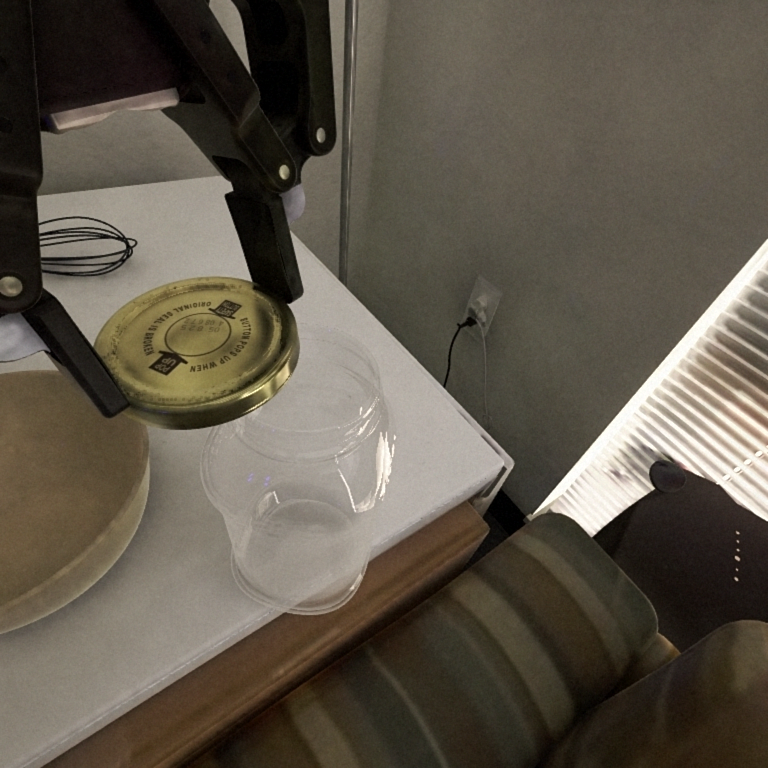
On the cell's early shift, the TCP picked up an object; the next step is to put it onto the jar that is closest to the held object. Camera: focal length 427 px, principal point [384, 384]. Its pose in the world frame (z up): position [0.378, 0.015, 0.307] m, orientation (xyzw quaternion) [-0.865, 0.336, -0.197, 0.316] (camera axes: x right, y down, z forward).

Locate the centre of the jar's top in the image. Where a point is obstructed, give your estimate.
[305, 370]
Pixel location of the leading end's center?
[205, 353]
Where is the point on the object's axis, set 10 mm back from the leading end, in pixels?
[198, 332]
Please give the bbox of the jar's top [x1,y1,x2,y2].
[224, 322, 380, 432]
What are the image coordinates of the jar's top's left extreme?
[223, 379]
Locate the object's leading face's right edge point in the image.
[299, 339]
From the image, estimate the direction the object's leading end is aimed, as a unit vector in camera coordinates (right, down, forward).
[-0.06, 0.65, 0.76]
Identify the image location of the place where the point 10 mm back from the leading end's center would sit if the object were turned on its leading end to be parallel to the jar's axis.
[200, 332]
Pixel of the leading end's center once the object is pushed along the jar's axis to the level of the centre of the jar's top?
[207, 362]
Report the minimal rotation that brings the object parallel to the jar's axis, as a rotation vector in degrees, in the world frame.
[1, 5, 0]
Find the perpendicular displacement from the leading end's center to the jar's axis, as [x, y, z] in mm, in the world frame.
[24.9, -25.1, 0.0]
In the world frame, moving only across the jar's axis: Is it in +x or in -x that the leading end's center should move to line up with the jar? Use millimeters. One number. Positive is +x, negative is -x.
+24.9
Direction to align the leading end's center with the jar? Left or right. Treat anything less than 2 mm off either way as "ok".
Right
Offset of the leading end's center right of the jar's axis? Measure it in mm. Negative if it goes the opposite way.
-34.0
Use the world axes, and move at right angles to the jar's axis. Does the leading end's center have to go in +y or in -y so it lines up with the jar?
-y
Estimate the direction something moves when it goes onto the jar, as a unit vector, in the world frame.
[0.00, 0.00, -1.00]
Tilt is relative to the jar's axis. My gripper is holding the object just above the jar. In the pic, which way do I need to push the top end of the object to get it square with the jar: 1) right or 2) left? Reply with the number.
1
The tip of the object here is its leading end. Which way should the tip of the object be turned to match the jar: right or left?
Left
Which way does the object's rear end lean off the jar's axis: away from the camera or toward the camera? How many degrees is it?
Toward, 2 deg
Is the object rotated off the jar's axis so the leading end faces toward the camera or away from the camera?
Away
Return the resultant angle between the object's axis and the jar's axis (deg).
5 deg
